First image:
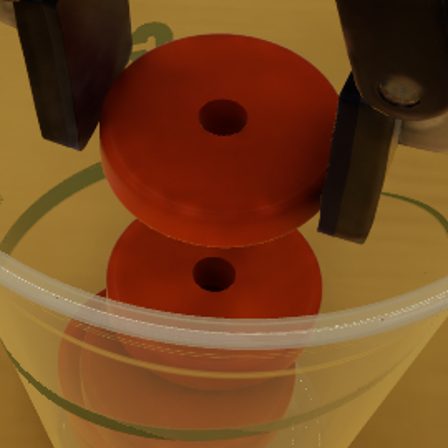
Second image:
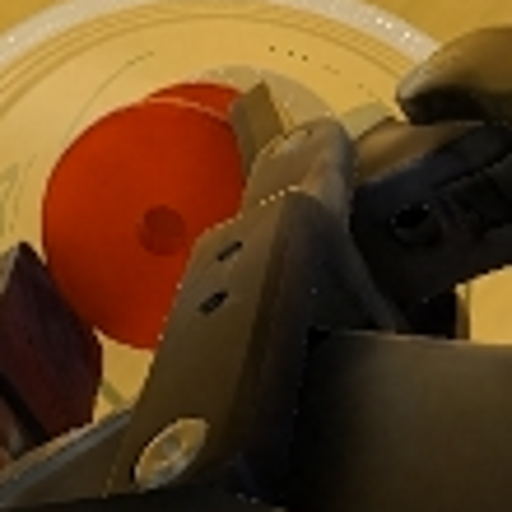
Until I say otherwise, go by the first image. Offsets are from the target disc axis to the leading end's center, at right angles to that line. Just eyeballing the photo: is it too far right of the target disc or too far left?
It's too far left.
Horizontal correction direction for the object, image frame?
right
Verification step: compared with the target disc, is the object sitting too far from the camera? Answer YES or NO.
YES
